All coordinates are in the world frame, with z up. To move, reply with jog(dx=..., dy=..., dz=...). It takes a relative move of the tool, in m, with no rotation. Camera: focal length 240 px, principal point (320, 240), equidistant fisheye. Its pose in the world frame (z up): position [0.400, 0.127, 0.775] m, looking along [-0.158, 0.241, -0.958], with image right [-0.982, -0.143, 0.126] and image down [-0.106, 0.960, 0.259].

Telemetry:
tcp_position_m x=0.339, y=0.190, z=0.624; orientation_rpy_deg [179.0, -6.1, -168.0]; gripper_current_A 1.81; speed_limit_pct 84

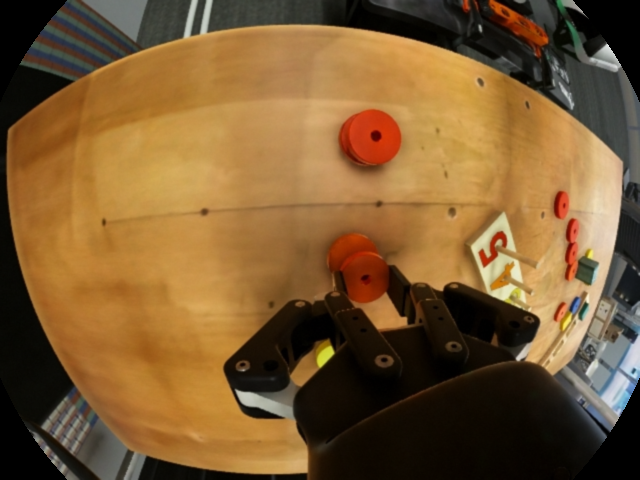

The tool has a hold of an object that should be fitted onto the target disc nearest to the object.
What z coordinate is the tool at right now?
0.624
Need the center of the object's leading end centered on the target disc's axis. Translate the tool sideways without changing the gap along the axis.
jog(dx=0.007, dy=-0.009, dz=0.000)
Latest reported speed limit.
84%
